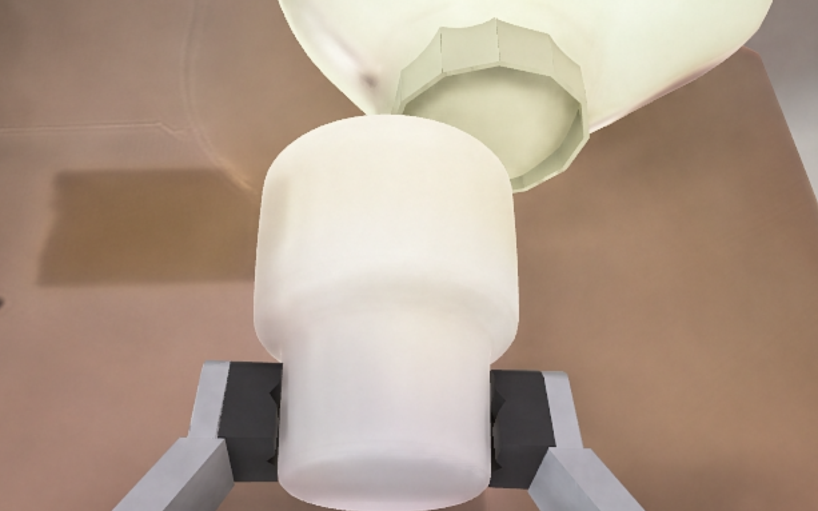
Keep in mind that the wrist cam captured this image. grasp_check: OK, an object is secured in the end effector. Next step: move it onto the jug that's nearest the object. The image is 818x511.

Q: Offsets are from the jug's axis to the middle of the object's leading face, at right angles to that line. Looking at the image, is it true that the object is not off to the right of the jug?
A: Yes
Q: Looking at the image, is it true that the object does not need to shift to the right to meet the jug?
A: No
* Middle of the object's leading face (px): (387, 198)
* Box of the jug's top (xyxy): [388, 61, 590, 198]
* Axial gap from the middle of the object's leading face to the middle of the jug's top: 22.2 mm
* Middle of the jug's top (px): (488, 137)
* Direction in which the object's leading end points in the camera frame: [0.01, -0.83, 0.56]
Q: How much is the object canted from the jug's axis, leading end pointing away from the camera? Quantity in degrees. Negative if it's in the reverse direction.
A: 1
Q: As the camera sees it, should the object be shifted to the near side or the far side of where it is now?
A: the far side
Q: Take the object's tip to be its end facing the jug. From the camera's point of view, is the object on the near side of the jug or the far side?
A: The near side.
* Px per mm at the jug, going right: 3.9
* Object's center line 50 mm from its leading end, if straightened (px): (384, 401)
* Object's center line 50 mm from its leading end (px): (385, 399)
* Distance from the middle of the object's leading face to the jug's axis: 25.7 mm
